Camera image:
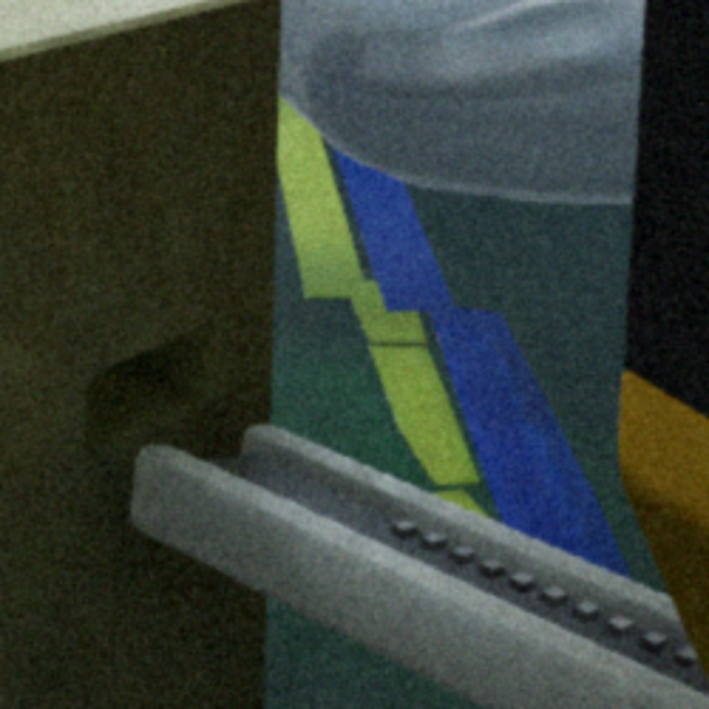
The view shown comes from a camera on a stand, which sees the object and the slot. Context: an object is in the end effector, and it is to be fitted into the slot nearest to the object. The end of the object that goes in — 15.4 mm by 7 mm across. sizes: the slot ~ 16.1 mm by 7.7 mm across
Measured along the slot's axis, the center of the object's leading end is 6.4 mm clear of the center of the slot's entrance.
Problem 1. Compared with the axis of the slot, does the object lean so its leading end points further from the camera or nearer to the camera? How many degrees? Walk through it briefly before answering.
If it were straight, the object would be seen about 55° from end-on
It's seen about 48° from end-on
Its tail end leans 55 - 48 = 7° nearer to the camera, so its leading end points further from the camera
Answer: 7 degrees further
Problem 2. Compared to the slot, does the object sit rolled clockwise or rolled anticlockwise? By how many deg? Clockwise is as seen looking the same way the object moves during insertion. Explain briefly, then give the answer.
Across its leading end, its midline runs from [190, 510] to [201, 429]
Matched to the slot, that would run from [196, 508] to [196, 430]
So it's rolled about 10° clockwise
Answer: 10 degrees clockwise
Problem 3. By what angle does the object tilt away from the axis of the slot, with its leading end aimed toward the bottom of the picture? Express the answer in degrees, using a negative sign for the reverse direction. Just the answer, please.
-3
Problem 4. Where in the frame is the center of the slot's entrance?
[153, 389]
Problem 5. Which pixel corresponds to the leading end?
[196, 470]
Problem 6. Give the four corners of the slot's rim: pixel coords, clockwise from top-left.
[85, 377], [216, 319], [214, 400], [86, 465]
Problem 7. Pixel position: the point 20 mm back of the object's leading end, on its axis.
[377, 555]
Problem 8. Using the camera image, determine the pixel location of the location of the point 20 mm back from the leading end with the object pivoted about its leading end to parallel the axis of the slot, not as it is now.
[398, 547]
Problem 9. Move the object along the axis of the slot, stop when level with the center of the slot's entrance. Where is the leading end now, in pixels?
[137, 447]
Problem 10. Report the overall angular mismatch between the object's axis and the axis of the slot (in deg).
7
